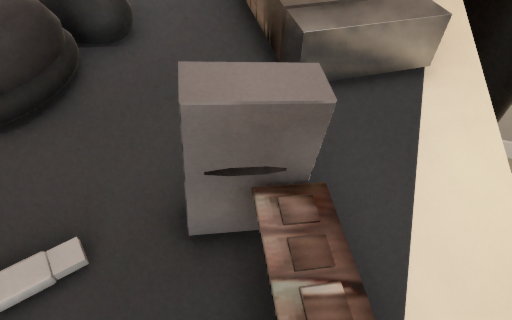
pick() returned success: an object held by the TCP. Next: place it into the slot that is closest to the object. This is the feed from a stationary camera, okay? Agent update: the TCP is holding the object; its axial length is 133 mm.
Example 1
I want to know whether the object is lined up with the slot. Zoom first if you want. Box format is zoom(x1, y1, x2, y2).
zoom(130, 70, 380, 320)
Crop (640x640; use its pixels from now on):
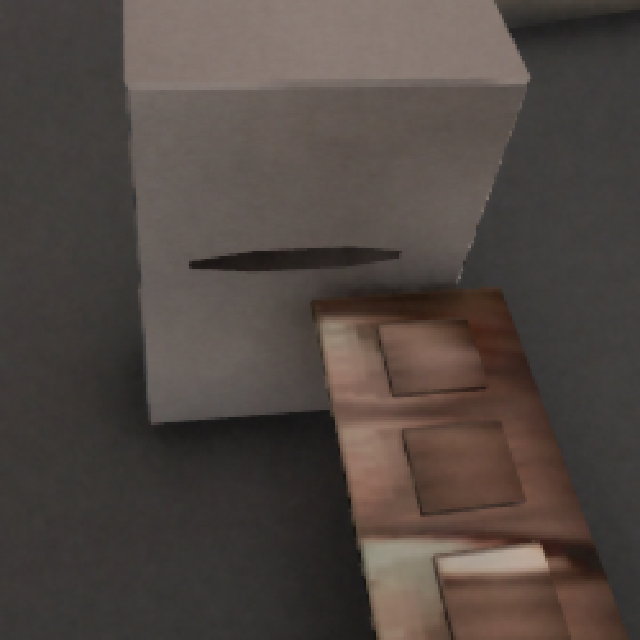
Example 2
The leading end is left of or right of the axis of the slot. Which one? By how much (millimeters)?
Right, 14 mm
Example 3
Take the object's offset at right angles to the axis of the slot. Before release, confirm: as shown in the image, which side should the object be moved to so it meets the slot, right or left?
Left
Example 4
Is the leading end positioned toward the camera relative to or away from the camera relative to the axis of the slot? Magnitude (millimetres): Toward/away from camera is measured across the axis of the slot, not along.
Away, 11 mm
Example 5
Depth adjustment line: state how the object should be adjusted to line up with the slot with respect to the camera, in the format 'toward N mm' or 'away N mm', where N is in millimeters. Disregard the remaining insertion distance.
toward 11 mm
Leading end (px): (407, 294)
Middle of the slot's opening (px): (297, 259)
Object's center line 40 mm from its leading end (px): (485, 576)
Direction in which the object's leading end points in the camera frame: [-0.16, -0.76, 0.63]
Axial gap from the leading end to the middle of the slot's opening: 2 mm
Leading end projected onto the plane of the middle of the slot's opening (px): (404, 285)
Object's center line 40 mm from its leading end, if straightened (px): (483, 574)
